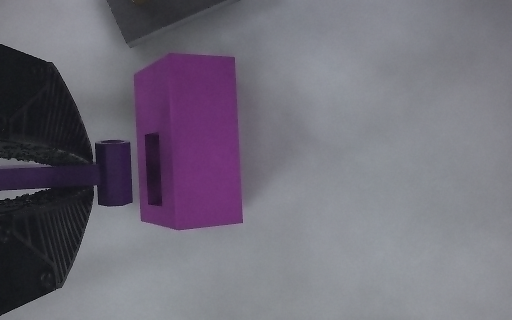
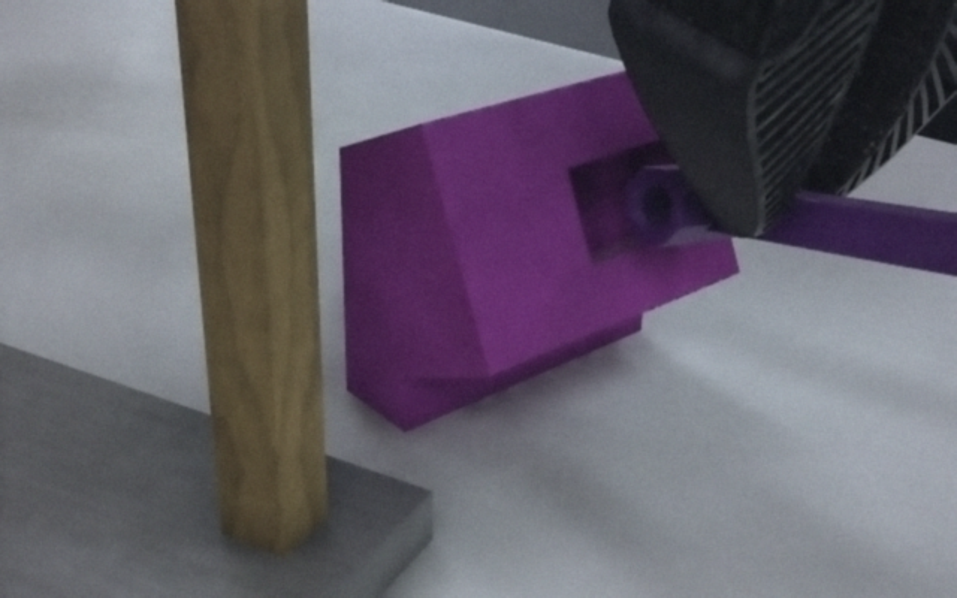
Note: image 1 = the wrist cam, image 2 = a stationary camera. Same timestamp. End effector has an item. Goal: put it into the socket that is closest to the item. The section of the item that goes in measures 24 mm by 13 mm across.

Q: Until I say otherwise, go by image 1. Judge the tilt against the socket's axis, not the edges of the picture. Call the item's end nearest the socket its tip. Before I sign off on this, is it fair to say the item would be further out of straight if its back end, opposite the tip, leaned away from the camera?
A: Yes
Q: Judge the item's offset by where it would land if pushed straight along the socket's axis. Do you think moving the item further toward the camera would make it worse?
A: No
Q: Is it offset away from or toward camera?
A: Away
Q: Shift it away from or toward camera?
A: Toward
